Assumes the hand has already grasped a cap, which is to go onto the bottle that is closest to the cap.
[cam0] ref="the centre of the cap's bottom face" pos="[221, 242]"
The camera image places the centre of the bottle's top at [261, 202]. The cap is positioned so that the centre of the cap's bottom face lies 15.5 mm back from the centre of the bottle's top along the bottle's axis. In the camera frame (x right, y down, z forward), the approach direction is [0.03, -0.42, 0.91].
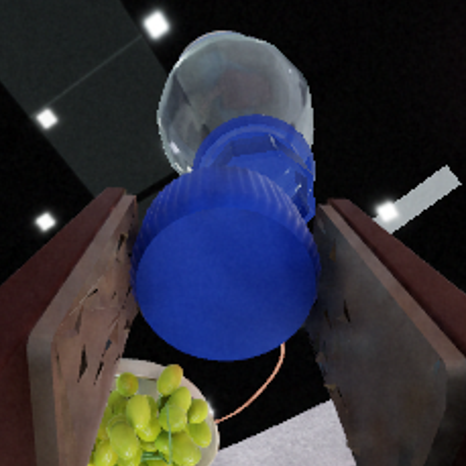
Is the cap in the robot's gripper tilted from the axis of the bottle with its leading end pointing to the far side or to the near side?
far side
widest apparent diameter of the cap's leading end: 161 px
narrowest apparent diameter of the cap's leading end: 143 px
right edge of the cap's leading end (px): [302, 226]
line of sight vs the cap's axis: 27.0°
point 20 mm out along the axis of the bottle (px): [277, 250]
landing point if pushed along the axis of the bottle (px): [217, 207]
